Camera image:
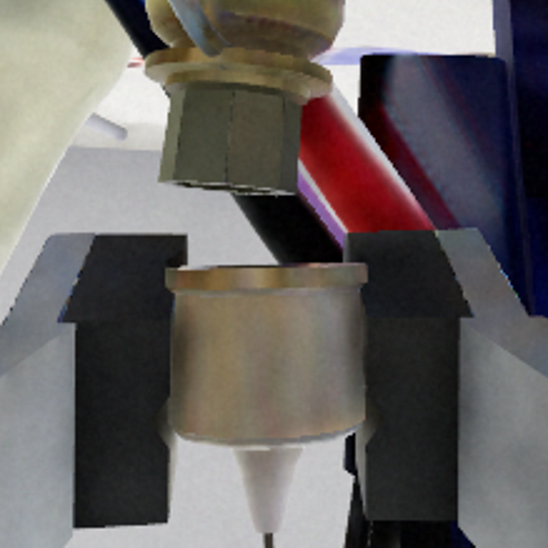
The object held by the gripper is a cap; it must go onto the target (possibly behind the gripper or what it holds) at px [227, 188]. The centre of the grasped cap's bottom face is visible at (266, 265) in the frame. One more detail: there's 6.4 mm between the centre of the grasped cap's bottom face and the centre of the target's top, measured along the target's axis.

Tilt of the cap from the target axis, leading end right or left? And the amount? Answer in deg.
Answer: 5° left
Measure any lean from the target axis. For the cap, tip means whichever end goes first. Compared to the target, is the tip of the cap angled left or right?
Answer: Left.
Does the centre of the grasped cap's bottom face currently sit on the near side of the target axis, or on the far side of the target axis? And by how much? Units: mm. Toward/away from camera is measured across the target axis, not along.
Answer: Unclear from this view: somewhere between 0.0 mm and 17.0 mm to the far side. A closer look or another angle would help.
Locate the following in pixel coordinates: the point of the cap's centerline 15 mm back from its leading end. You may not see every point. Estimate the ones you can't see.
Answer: (267, 464)
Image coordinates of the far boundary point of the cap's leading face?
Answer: (264, 264)
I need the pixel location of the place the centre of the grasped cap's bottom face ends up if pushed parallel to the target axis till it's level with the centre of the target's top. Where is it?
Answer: (271, 194)
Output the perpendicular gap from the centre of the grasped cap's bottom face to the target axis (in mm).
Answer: 5.2
